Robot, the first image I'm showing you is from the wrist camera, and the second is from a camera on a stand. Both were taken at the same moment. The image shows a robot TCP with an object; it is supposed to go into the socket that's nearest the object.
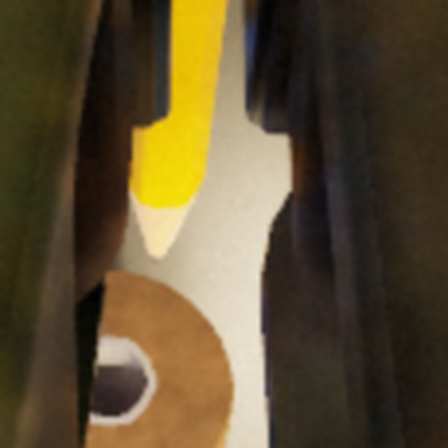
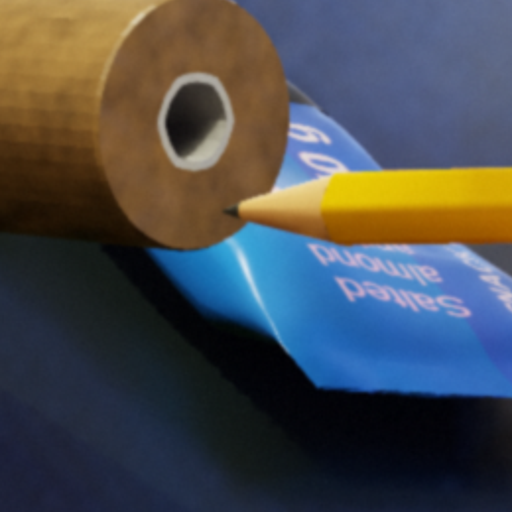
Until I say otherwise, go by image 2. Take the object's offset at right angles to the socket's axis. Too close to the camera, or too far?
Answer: Too close.

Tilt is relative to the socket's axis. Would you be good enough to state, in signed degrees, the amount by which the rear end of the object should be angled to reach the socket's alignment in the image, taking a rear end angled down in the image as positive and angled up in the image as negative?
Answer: +5°

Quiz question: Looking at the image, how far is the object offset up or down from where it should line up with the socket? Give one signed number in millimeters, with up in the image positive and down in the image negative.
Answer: -8.4 mm

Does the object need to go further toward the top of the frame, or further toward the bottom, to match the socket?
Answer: Further toward the top
